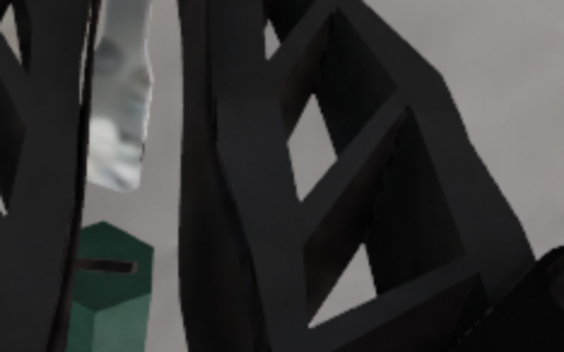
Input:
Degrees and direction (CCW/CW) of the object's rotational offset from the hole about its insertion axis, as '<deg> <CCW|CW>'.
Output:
17 CW

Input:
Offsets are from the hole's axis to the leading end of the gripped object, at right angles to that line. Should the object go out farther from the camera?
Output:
Yes

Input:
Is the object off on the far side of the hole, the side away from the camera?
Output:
No

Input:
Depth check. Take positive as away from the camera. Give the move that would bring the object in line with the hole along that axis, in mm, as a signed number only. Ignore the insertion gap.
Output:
+4.0

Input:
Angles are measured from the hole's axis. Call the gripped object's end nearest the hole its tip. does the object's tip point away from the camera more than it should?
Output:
yes

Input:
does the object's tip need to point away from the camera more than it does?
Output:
no

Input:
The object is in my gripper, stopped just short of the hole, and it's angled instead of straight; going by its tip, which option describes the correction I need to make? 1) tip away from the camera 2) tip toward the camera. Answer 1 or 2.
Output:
2
